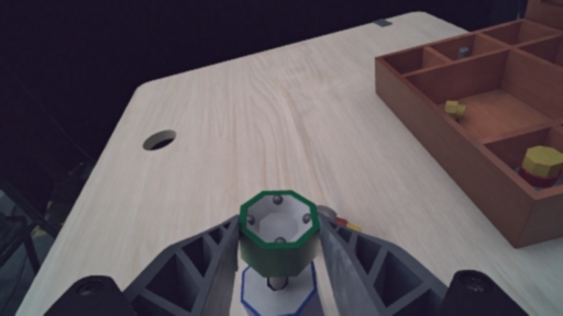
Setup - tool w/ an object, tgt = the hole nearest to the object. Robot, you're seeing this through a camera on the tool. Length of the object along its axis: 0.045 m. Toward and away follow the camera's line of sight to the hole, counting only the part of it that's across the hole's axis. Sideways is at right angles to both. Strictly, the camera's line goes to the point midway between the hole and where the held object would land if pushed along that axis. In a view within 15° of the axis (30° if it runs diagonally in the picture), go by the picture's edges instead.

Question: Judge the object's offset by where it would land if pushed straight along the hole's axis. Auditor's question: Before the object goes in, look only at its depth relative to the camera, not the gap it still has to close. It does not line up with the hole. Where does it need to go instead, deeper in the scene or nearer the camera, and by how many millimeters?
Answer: Deeper in the scene, 3 mm
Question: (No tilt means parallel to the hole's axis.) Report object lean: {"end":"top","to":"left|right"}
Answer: {"end":"top","to":"right"}
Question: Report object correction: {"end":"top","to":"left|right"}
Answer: {"end":"top","to":"left"}
